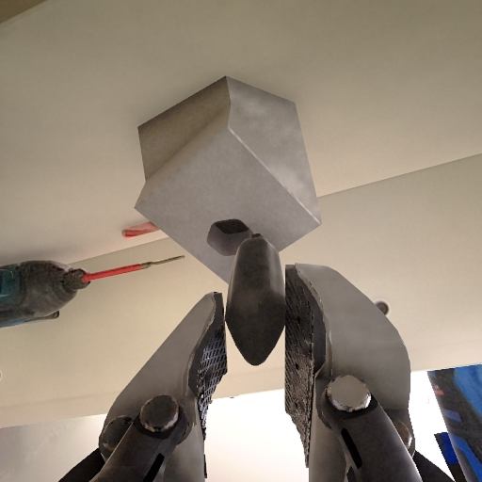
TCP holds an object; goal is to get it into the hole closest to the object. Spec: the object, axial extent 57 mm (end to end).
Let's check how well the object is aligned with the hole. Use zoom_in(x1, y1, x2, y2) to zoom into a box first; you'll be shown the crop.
zoom_in(120, 140, 370, 390)
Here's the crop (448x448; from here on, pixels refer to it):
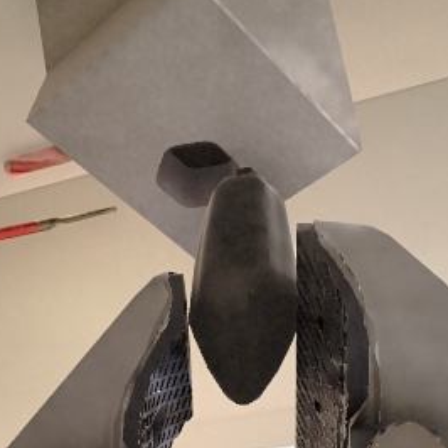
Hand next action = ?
Shift the object 10 mm left and 4 mm away from the camera. Then slide it straight in.
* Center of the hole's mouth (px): [198, 175]
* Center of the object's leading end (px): [245, 177]
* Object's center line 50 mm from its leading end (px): [243, 362]
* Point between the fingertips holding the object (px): [241, 281]
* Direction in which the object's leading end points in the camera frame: [0.04, -0.60, 0.80]
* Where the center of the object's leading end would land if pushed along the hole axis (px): [245, 165]
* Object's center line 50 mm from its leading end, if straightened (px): [241, 365]
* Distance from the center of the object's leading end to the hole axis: 11 mm
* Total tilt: 1°
